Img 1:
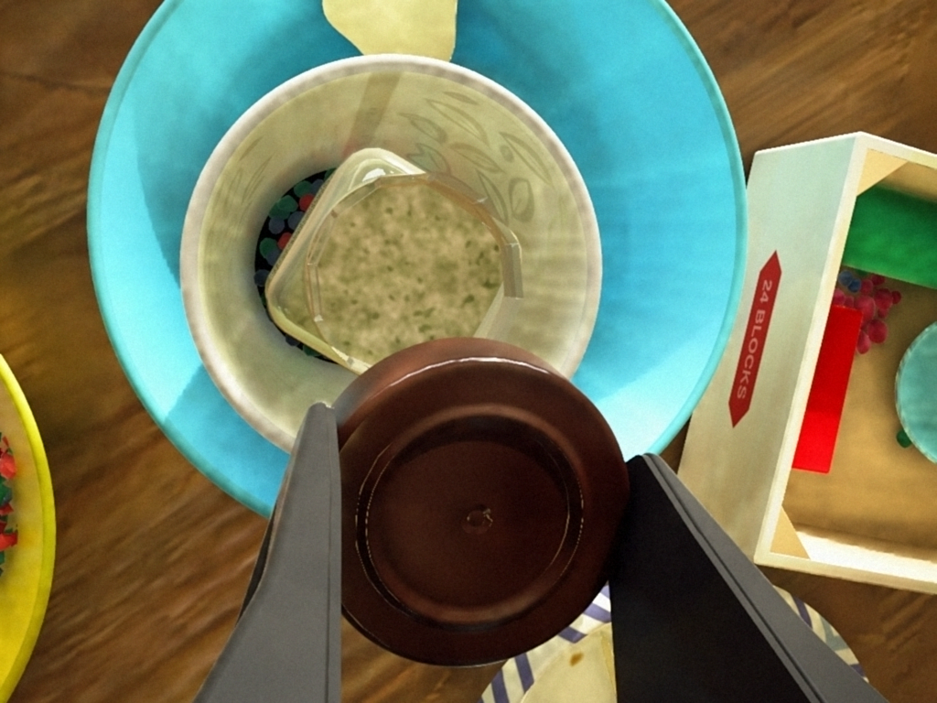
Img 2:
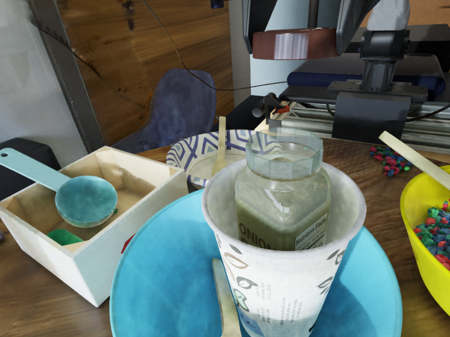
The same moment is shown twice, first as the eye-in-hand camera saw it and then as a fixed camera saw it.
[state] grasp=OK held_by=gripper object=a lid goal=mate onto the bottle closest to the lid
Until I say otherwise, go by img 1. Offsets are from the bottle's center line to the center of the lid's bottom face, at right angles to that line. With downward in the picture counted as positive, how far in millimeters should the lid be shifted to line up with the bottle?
-28.7 mm
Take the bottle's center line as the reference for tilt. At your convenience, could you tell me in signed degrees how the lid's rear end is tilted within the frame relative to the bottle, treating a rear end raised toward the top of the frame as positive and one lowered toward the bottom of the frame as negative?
-7°
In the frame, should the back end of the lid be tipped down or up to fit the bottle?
up
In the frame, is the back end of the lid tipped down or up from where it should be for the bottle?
down
